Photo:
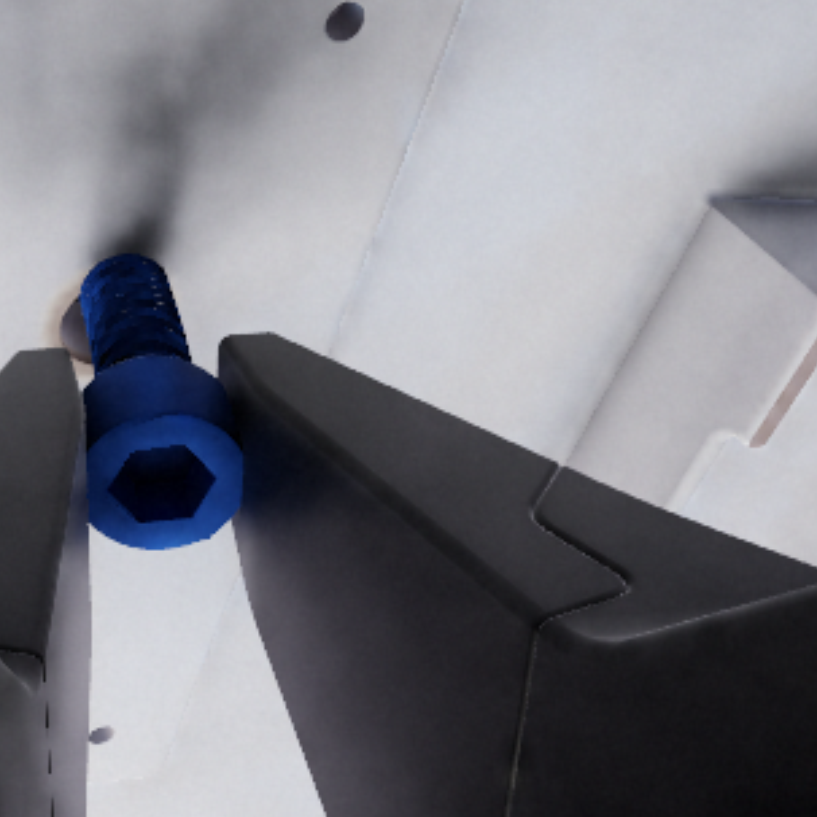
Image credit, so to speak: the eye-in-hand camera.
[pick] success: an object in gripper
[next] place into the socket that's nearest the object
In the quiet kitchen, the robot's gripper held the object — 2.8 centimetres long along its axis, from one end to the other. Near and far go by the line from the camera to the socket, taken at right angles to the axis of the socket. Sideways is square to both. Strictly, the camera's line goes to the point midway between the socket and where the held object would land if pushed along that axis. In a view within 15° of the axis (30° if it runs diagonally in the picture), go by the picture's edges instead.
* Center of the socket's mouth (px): [107, 324]
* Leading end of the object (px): [124, 290]
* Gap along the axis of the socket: 2.2 mm
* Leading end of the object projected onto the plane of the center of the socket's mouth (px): [117, 277]

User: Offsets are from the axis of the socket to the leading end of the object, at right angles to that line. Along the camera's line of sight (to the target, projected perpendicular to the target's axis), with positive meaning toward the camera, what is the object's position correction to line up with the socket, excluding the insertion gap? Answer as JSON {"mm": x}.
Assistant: {"mm": -4.4}

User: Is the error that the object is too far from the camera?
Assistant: No

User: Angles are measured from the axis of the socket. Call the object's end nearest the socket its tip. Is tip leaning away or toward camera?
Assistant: away

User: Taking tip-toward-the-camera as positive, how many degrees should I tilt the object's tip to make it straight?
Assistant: 11 degrees

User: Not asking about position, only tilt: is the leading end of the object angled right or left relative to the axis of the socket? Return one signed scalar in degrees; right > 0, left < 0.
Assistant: 9

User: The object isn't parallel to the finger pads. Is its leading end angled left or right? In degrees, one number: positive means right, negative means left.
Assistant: 1
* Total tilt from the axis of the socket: 14°
